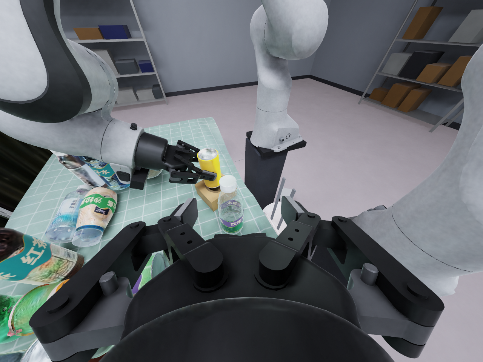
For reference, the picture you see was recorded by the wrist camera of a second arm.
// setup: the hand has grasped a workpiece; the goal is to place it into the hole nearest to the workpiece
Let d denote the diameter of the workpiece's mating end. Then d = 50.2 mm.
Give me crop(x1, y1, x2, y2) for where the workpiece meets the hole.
crop(160, 140, 260, 240)
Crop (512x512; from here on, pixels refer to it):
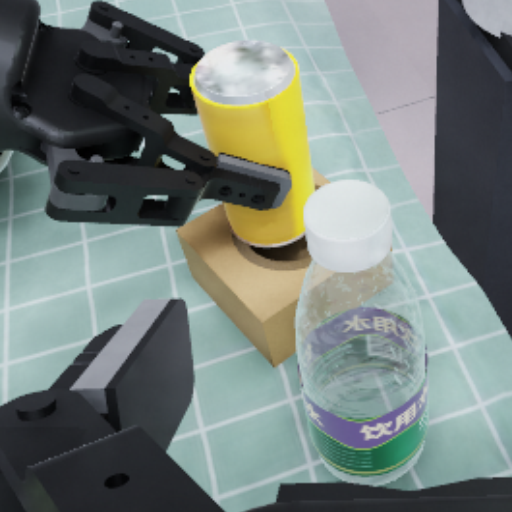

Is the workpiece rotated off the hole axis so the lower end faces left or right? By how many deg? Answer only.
0°

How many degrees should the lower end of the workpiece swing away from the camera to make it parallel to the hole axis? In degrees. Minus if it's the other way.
0

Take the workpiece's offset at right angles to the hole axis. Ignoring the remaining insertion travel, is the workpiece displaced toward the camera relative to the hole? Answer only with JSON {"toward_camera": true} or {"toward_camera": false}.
{"toward_camera": false}

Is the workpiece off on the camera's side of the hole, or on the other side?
the other side
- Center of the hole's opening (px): (291, 224)
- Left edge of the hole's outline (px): (243, 233)
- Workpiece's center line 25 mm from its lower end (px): (267, 182)
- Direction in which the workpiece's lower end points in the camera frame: [0.00, 0.68, 0.73]
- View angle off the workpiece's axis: 44°
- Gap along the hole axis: 2.9 mm
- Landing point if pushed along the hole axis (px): (274, 217)
